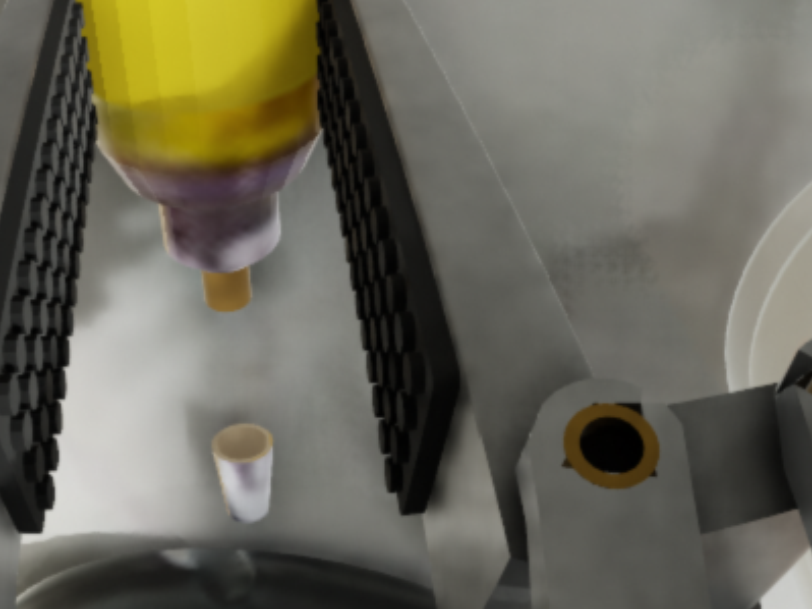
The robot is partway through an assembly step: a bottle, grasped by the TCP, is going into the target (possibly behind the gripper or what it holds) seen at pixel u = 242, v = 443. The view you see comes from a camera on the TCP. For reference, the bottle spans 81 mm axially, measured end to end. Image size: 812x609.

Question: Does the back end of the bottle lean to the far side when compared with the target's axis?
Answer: no
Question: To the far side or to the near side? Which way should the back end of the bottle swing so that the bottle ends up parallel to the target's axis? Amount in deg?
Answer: far side, 8 deg
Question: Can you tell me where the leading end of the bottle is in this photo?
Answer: (228, 297)
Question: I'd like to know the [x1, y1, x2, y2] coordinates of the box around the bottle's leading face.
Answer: [204, 282, 251, 312]
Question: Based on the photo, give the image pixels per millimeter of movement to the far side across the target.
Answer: 3.6
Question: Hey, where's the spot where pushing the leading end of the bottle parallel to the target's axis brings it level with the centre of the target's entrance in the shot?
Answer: (241, 442)
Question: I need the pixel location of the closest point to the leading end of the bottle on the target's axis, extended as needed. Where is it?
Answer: (229, 297)
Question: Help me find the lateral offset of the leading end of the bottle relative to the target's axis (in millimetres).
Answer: 0.3 mm
